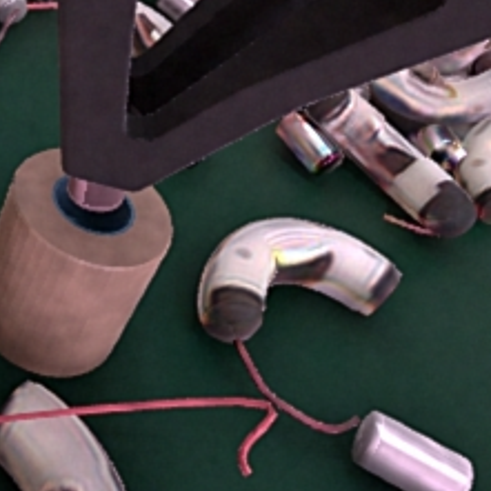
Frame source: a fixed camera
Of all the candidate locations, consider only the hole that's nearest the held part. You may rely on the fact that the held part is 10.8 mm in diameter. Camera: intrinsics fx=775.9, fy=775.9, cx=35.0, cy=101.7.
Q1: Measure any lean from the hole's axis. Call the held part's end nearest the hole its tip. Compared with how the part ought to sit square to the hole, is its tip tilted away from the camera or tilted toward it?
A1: Away from the camera
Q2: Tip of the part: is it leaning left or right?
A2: Right.
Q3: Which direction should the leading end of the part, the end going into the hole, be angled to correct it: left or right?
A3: left
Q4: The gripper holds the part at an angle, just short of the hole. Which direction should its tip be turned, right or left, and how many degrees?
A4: Left, 9 degrees
